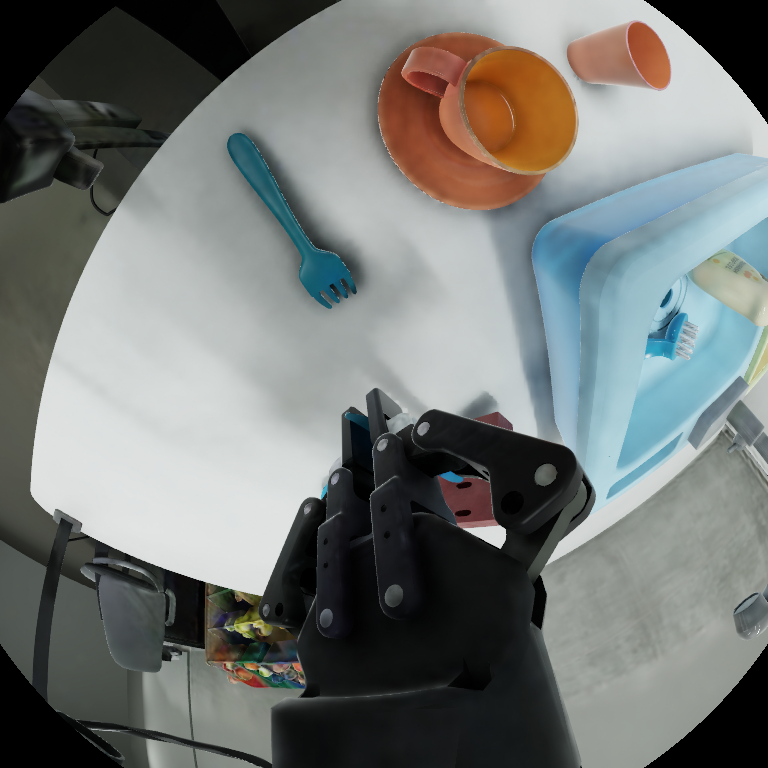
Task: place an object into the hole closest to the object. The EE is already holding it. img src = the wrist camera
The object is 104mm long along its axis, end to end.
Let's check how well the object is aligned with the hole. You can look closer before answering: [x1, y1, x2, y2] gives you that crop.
[410, 440, 510, 540]
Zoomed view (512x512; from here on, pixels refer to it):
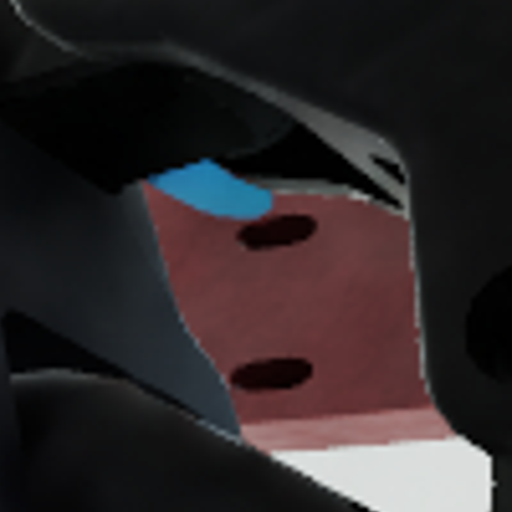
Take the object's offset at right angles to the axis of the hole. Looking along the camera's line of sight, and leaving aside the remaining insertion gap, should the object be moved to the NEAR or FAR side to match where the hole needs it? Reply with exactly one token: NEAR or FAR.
FAR
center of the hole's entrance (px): (276, 231)
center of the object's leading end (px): (254, 210)
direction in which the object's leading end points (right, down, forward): [0.63, 0.51, 0.59]
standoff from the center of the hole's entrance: 9.8 mm
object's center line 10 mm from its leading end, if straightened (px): (213, 192)
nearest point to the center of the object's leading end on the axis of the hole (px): (238, 215)
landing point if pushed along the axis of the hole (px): (292, 227)
